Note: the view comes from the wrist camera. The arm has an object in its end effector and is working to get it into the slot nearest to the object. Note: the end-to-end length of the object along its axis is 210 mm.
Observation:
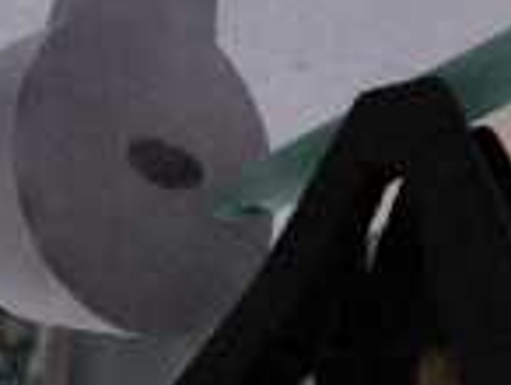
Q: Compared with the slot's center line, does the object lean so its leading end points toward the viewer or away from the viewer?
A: Toward
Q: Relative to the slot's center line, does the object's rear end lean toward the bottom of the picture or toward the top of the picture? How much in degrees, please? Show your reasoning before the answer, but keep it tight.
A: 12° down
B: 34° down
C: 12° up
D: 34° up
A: Leading end at (214, 211)
50 mm back along its center line: (439, 105)
If it were straight, that would be at (449, 172)
The difference has a component of 67.6 px toward the top of the picture
At about 6.24 px/mm, that's 67.6 / 6.24 = 10.8 mm
Its rear end leans asin(10.8 / 50) = 12° that way, so its leading end points toward the bottom of the picture
Answer: C
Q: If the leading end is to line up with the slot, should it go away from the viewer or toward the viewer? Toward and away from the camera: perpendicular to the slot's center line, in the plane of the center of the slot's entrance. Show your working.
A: Leading end at (214, 211), slot at (166, 165)
Gap along the axis ≈ 7.1 mm
Pushed straight in, it lands at (189, 213)
Its miss has a component of 13.1 px away from the viewer
Scale that way ≈ 3.63 px/mm
Offset = 13.1 / 3.63 = 3.6 mm
Answer: Toward
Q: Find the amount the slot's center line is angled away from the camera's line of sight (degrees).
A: 42
